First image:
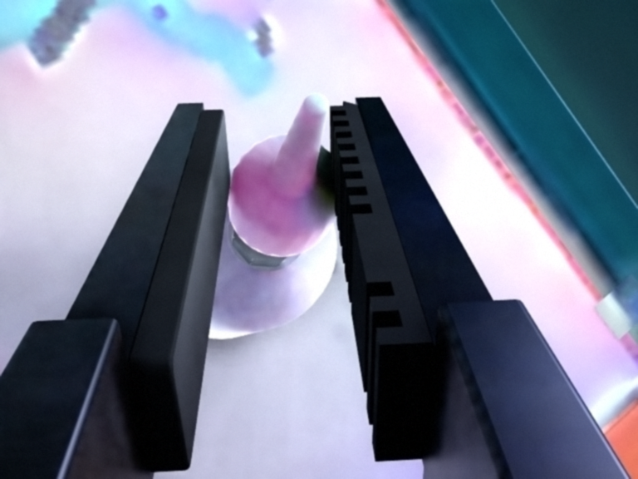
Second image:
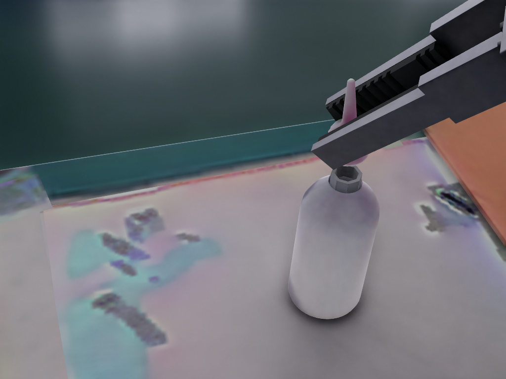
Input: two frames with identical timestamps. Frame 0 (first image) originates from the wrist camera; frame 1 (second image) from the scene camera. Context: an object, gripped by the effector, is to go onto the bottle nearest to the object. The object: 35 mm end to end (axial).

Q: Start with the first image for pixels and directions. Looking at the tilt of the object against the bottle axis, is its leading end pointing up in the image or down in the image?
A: down
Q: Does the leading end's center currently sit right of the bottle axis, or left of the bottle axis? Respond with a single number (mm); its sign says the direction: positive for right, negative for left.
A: +1
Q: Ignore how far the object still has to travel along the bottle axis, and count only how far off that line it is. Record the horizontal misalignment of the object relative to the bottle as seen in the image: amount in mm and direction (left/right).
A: 1 mm right
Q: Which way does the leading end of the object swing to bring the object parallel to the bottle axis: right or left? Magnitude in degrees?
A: left, 1.3 deg
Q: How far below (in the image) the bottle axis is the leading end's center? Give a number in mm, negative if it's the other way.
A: -1
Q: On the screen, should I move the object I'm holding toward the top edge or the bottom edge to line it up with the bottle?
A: bottom
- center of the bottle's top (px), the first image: (269, 226)
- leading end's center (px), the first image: (280, 207)
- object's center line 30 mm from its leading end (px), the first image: (306, 121)
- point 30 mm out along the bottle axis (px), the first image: (293, 176)
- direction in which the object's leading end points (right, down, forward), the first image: [-0.15, 0.28, 0.95]
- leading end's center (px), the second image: (347, 153)
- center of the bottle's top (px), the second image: (346, 173)
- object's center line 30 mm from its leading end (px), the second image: (350, 91)
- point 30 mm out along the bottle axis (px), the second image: (356, 115)
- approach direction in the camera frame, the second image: [-0.04, 0.72, 0.69]
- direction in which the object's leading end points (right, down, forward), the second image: [0.06, 0.73, 0.68]
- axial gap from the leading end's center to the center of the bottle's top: 10 mm
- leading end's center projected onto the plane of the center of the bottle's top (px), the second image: (344, 171)
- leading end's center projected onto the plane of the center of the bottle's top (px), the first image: (273, 221)
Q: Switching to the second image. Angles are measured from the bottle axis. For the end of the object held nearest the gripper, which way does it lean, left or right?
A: left
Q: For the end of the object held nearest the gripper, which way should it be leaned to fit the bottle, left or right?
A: right
